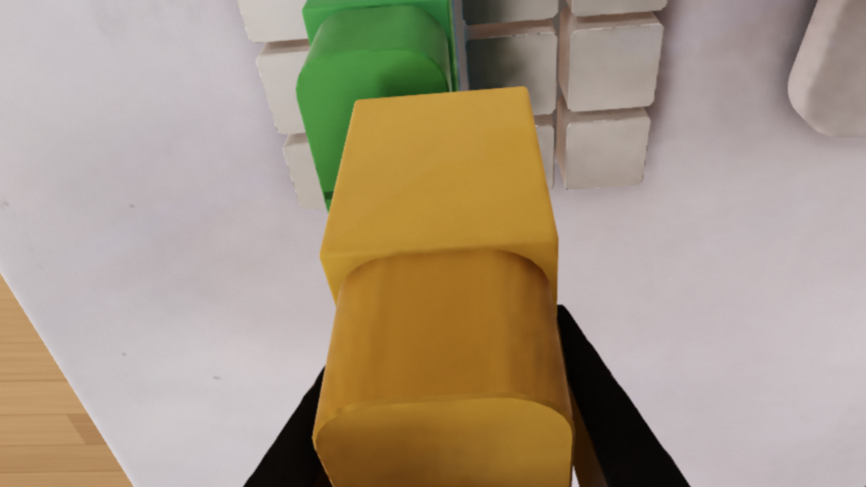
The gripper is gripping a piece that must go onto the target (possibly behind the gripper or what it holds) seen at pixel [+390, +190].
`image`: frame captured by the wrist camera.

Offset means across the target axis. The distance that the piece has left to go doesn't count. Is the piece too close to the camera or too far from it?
Too far

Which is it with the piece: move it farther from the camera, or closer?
Move it closer to the camera, 5.0 mm.

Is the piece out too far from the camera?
Yes

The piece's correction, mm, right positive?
-13.6 mm

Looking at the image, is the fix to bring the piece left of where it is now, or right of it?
The fix is to bring it left.

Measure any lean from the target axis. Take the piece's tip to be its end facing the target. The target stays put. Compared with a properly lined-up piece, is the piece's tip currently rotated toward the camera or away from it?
The tip is rotated 2° toward the camera.

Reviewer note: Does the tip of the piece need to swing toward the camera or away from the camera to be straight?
The tip needs to swing 2° away from the camera.

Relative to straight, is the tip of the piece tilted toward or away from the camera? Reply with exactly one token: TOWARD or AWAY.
TOWARD
